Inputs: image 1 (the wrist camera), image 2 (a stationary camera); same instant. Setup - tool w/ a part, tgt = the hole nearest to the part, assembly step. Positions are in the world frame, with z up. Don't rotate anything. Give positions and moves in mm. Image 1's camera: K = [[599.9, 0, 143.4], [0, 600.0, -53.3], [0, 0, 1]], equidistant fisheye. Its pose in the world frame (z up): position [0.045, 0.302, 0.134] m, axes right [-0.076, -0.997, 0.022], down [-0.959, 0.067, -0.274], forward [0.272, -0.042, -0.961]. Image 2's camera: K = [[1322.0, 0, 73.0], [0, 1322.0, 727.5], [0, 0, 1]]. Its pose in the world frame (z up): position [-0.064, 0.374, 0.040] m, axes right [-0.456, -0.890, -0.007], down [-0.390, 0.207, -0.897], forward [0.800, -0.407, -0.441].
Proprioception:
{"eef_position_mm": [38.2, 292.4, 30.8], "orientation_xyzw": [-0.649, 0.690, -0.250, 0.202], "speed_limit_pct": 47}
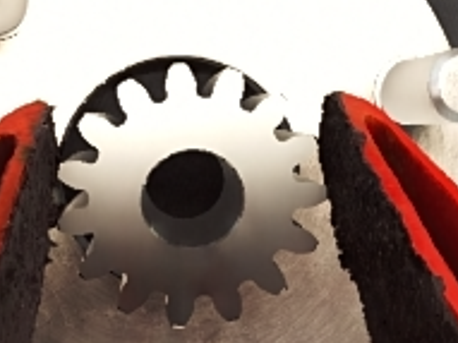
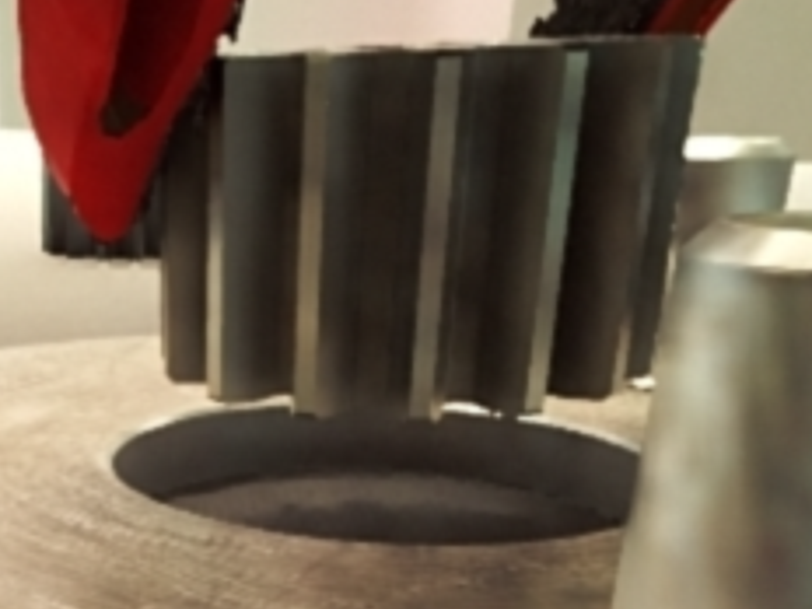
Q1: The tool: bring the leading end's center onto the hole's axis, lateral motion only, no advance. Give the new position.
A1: [38.4, 292.6, 30.8]

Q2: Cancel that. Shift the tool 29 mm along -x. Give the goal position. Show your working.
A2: Now at [38.2, 292.4, 30.8]
Move by [-29.0, 0.0, 0.0]
x: 38.2 - 29.0 = 9.2
y: 292.4 + 0.0 = 292.4
z: 30.8 + 0.0 = 30.8
Final answer: [9.2, 292.4, 30.8]
